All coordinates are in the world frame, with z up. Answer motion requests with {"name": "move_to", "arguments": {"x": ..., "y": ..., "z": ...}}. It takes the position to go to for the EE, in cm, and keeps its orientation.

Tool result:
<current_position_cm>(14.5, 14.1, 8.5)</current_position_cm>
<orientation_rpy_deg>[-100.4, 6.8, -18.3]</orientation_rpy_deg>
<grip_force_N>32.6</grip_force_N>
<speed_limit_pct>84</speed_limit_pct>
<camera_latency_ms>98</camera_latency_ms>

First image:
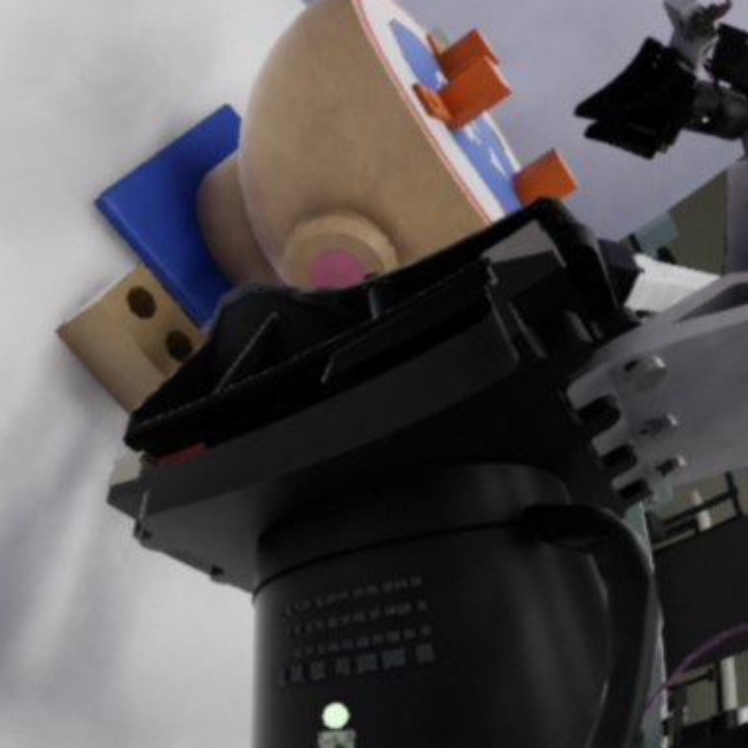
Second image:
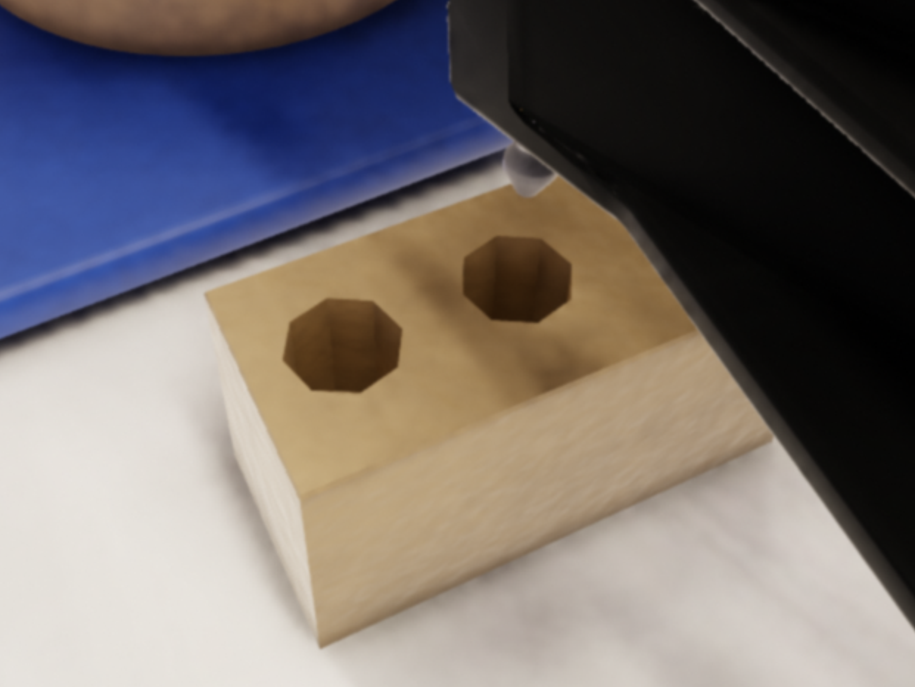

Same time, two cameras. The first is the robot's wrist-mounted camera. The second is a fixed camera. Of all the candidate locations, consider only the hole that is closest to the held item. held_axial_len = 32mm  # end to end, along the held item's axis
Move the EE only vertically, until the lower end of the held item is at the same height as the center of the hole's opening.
{"name": "move_to", "arguments": {"x": 14.5, "y": 14.1, "z": 6.6}}
